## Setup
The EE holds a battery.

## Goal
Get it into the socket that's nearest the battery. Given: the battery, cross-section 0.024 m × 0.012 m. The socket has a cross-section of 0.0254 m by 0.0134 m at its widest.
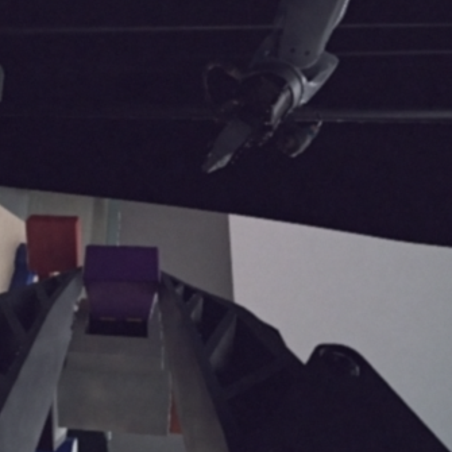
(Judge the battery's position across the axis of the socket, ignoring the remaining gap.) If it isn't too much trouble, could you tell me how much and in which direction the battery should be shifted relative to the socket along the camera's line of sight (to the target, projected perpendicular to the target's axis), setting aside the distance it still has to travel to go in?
5 mm toward the camera
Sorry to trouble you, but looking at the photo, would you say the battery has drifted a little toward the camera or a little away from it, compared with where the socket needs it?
away
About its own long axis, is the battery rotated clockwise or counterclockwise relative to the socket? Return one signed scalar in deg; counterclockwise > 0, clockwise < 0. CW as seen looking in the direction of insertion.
2
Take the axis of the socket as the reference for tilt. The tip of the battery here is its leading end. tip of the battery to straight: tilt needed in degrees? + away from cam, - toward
-37°
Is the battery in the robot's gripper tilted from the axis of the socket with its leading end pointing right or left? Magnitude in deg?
0°
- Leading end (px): (121, 306)
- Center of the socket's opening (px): (117, 324)
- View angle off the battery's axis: 15°
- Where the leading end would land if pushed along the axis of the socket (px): (121, 315)
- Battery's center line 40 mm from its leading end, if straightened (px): (122, 219)
